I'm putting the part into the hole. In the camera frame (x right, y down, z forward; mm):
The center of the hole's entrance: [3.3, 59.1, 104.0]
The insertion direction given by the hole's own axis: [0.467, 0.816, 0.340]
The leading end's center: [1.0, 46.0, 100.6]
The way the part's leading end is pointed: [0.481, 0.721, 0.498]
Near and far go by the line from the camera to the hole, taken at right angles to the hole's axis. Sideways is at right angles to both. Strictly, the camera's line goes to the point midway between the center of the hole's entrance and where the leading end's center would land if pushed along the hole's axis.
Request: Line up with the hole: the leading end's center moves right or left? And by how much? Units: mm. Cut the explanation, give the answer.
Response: 5 mm left

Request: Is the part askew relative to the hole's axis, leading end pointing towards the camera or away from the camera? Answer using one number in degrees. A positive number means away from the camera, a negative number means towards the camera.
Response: 9

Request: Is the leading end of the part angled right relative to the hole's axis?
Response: Yes
